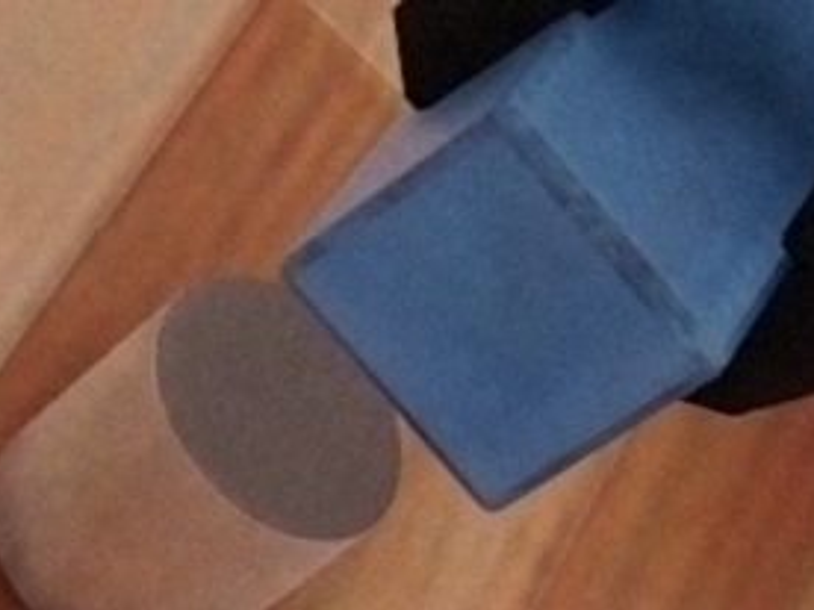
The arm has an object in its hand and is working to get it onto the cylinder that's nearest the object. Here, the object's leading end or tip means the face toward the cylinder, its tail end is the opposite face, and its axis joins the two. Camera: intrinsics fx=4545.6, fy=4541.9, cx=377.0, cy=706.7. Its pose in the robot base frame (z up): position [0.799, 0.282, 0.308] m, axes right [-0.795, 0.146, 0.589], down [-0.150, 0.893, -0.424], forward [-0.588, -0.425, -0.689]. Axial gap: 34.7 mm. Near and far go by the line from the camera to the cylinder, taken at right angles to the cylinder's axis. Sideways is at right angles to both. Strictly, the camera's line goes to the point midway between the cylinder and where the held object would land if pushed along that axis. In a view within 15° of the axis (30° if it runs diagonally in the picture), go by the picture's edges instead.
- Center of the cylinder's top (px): [281, 405]
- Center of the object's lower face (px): [510, 222]
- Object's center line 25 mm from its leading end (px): [709, 87]
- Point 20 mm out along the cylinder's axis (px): [409, 300]
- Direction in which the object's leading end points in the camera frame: [-0.65, 0.39, 0.65]
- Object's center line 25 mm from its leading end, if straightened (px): [691, 74]
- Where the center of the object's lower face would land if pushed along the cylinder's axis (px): [282, 408]
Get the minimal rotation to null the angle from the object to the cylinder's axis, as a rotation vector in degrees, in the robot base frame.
[1, 5, 0]
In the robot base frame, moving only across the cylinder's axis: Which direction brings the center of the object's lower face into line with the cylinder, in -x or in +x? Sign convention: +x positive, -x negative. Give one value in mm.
+0.1
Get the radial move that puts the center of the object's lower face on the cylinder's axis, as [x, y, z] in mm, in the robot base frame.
[0.1, -0.3, 0.0]
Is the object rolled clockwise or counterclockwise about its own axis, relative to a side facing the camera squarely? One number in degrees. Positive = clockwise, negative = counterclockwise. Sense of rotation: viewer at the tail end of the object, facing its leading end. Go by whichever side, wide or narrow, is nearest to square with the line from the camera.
-11.4
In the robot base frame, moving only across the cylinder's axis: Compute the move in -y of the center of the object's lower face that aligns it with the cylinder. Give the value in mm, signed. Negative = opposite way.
+0.3
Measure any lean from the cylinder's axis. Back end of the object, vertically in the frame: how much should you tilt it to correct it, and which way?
4.1°, up
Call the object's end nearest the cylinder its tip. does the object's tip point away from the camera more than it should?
no
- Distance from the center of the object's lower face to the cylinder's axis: 0.3 mm
